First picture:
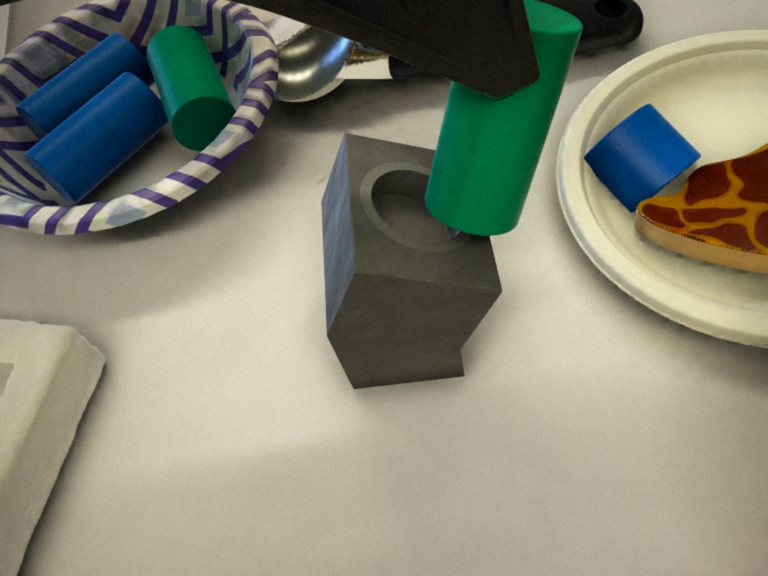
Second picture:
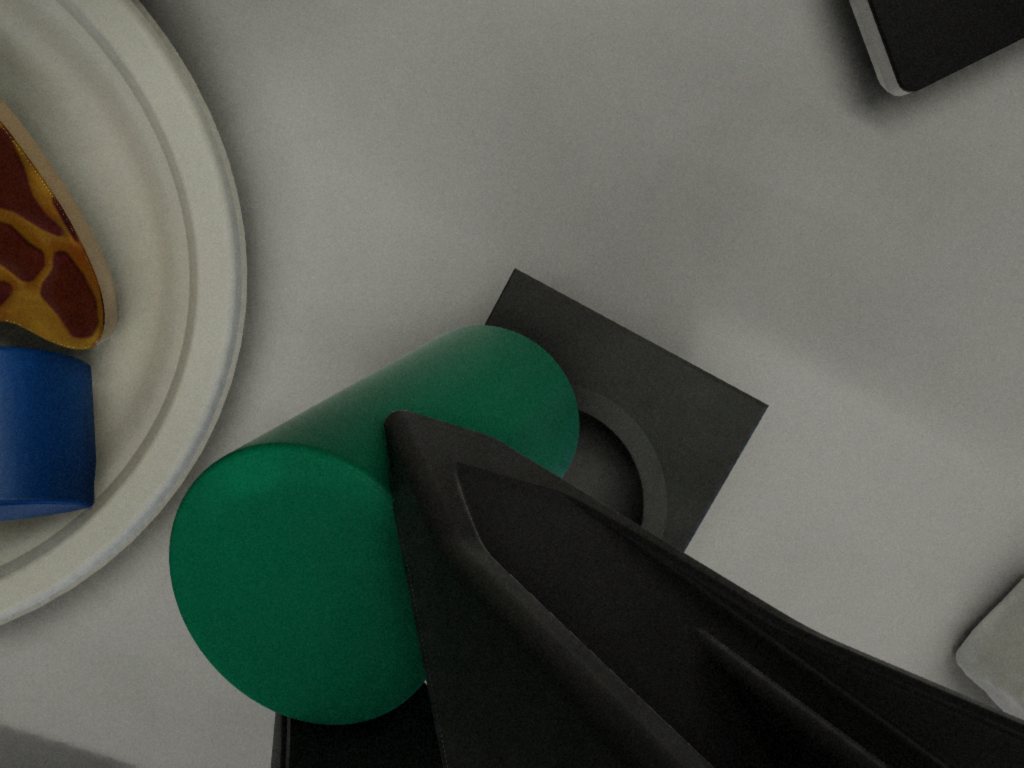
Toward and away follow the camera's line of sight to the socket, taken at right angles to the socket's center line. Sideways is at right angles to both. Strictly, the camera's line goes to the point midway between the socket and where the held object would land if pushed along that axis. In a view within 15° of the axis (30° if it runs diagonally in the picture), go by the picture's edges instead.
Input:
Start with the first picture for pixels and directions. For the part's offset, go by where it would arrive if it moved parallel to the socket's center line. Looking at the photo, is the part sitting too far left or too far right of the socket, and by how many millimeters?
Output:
Too far right, 15.2 mm
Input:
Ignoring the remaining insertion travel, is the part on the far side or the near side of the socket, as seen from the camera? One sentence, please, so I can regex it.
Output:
It is on the near side.
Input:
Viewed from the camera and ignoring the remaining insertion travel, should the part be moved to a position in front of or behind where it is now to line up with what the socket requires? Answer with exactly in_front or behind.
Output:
behind
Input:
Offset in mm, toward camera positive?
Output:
1.4 mm
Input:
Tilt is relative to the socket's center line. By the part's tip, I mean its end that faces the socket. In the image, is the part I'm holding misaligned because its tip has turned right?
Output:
Yes
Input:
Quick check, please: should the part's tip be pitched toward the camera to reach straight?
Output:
No
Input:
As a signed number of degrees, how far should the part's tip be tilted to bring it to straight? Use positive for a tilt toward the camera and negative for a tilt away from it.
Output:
-10°
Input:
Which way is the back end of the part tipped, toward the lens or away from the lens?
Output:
Away from the lens
